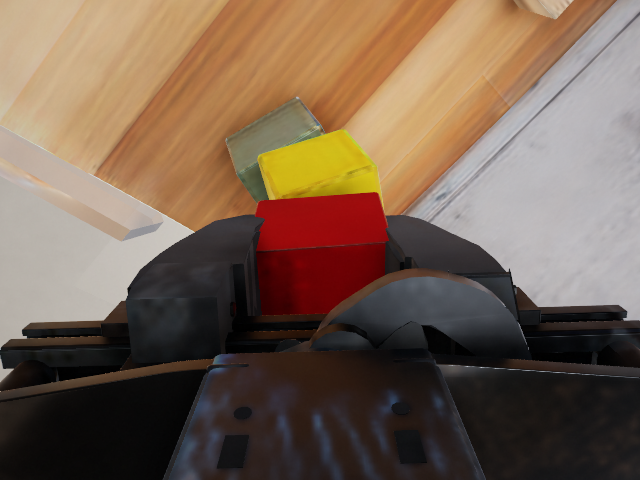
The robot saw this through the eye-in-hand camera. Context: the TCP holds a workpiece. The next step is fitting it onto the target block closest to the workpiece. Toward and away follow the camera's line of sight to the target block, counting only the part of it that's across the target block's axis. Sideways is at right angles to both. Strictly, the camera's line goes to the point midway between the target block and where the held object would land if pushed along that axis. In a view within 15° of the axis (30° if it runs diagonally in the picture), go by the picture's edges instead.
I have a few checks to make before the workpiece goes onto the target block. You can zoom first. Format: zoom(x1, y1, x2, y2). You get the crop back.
zoom(140, 30, 470, 360)
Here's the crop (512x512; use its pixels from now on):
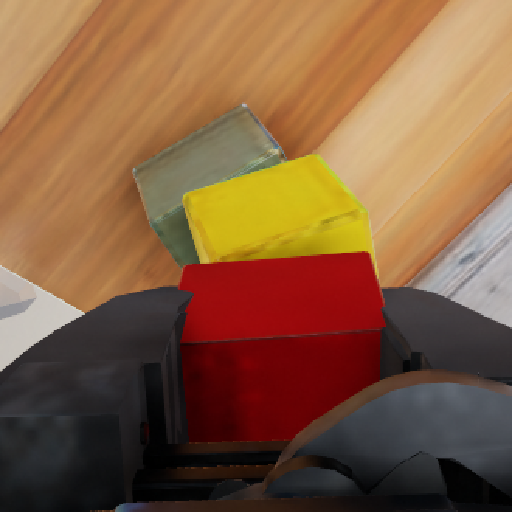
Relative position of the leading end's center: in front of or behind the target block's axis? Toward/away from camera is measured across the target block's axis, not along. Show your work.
Leading end at [282, 337], target block at [306, 303]
Gap along the axis ≈ 13.3 mm
Pushed straight on, it lands at [261, 297]
Its miss has a component of 27.3 px toward the viewer
Scale that way ≈ 4.63 px/mm
Offset = 27.3 / 4.63 = 5.9 mm
Final answer: In front
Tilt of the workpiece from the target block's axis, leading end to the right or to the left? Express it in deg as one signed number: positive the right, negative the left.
11
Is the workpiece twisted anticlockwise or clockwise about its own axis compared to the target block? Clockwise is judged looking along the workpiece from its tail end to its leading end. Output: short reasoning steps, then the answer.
Across its leading end, its midline runs from [192, 343] to [373, 330]
Matched to the target block, that would run from [195, 354] to [371, 319]
So it's rolled about 8° clockwise
Final answer: Clockwise
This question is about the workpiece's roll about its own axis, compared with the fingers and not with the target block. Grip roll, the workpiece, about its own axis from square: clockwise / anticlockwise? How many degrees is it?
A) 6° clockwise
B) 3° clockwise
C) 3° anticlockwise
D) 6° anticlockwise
C
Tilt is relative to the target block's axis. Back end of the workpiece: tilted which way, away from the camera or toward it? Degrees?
Toward the camera, 14°
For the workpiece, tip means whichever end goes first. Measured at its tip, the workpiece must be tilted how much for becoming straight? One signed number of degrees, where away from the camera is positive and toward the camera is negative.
-14°
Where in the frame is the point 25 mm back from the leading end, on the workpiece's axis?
[284, 416]
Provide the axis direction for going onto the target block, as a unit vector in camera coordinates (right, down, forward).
[-0.27, -0.52, 0.81]
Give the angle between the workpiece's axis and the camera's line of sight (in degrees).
26°
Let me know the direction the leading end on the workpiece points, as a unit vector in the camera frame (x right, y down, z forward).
[0.00, -0.42, 0.91]
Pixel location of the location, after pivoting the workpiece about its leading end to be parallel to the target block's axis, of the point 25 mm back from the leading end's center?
[331, 432]
